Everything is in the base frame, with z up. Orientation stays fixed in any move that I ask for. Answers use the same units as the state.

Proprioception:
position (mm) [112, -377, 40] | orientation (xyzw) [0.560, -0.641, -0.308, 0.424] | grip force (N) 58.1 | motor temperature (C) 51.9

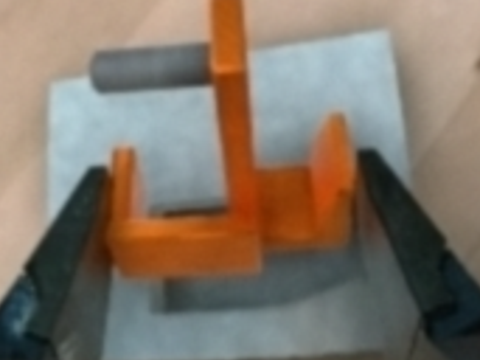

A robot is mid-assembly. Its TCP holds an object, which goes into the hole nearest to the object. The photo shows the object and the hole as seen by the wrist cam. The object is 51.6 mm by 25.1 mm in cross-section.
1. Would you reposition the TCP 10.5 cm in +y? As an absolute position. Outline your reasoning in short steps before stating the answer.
Now at [112, -377, 40]
Move by [0, 105, 0]
x: 112 + 0 = 112
y: -377 + 105 = -272
z: 40 + 0 = 40
Final answer: [112, -272, 40]
